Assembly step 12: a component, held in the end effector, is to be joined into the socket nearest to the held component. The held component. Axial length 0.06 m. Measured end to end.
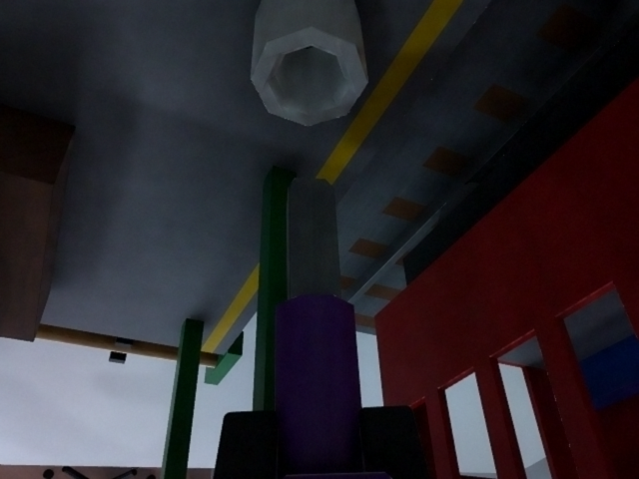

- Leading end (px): (309, 186)
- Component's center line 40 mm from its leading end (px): (317, 414)
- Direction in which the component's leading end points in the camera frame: [-0.04, -0.86, 0.51]
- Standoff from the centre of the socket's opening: 24 mm
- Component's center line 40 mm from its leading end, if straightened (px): (314, 404)
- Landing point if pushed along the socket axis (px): (307, 101)

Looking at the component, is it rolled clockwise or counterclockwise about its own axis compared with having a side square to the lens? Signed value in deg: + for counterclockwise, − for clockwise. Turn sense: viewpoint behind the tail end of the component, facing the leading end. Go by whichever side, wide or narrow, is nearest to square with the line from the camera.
-6

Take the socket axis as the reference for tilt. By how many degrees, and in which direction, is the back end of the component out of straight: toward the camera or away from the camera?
7°, away from the camera

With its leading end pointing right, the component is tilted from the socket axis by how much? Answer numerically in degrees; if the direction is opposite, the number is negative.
-1

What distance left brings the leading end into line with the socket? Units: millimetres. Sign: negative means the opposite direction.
-1

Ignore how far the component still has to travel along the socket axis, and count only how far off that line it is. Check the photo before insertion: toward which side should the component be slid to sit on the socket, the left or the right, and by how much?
The right, 1 mm

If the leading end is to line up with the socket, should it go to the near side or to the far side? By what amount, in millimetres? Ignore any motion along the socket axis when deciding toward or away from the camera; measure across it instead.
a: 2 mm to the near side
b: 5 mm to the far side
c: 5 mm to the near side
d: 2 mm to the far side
c

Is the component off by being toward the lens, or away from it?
Away from the lens, 5 mm.
